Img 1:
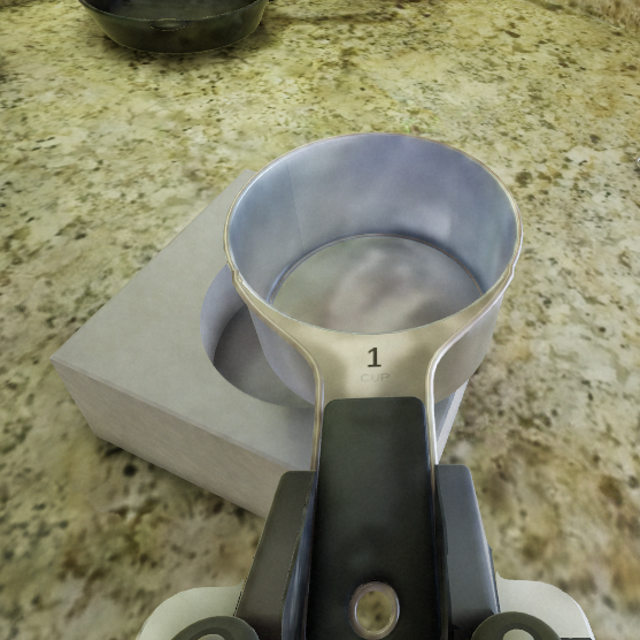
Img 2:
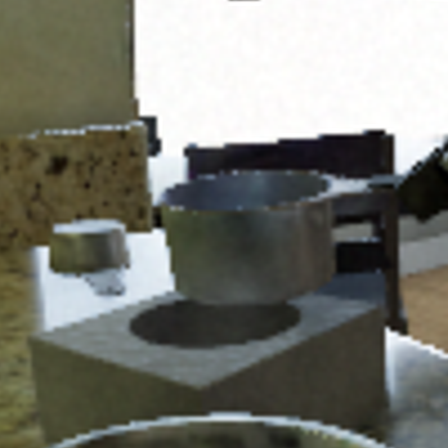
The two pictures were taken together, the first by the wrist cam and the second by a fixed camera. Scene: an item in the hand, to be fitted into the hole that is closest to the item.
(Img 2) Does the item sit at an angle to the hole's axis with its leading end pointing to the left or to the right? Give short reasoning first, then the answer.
Leading end at (254, 280)
50 mm back along its center line: (244, 181)
If it were straight, that would be at (247, 180)
The difference has a component of 2.8 px to the left
At about 2.06 px/mm, that's 2.8 / 2.06 = 1.4 mm
Its back end leans asin(1.4 / 50) = 2° that way, so its leading end points to the right
Answer: right
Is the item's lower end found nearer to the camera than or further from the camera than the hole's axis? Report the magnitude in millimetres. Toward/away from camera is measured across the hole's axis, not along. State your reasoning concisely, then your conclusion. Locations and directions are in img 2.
Img 2: leading end at (254, 280), hole at (214, 319)
Img 1: leading end at (377, 312), hole at (316, 304)
Let g be the gap along the axis, d the offset away from img 2's camera, and s the offset to the right in img 2
s ≈ 20.6 mm
In img 2 it looks 17.8 mm out along the axis: 0.96 g + 0.29 d - 0.01 s = 17.8
In img 1 it looks 20.7 mm across the axis (right is positive): 0.98 d + 0.21 s = 20.7
Solving: g = 13.7 mm, d = 16.7 mm
Answer: further, 16.7 mm
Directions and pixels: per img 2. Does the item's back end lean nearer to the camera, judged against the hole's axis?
yes
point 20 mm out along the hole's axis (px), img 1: (315, 268)
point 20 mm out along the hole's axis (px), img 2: (211, 279)
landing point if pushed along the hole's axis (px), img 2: (256, 306)
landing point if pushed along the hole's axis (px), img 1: (376, 335)
